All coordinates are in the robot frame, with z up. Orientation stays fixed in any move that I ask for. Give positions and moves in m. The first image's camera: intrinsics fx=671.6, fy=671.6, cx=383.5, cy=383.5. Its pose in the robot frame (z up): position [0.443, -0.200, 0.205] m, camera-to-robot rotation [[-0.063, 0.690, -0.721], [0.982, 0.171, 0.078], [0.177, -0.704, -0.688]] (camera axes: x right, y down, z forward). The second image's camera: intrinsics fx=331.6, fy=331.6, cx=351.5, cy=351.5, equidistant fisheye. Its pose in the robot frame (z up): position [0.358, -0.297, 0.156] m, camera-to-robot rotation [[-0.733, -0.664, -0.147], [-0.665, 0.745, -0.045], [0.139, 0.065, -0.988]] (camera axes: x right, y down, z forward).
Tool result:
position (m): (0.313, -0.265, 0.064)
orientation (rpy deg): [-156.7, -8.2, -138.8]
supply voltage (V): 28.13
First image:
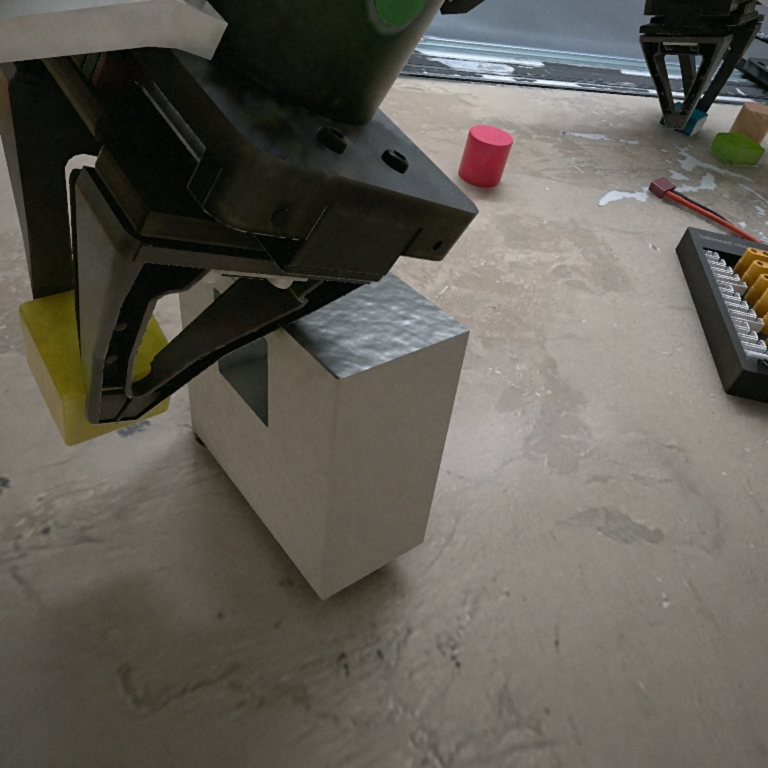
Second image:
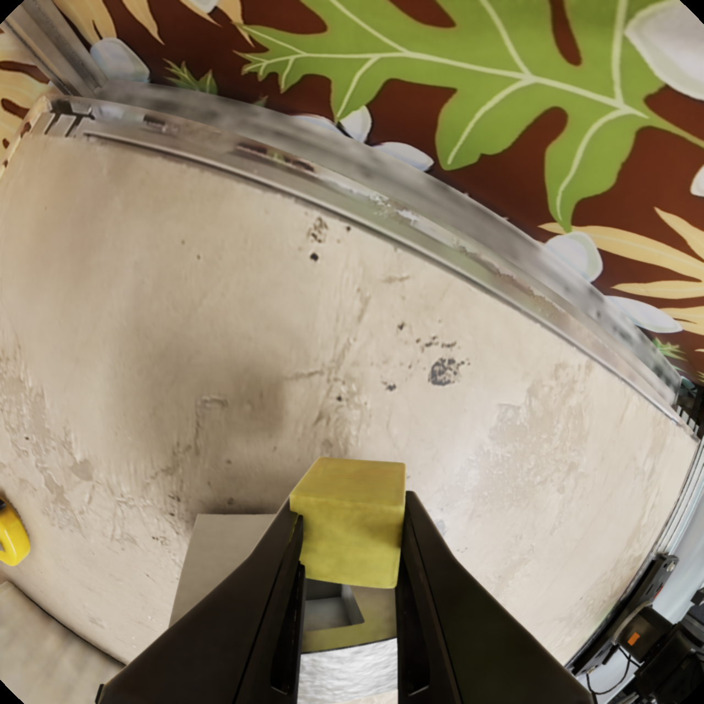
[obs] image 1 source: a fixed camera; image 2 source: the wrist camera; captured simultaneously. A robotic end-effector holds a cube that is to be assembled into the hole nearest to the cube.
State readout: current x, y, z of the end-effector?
(0.313, -0.265, 0.064)
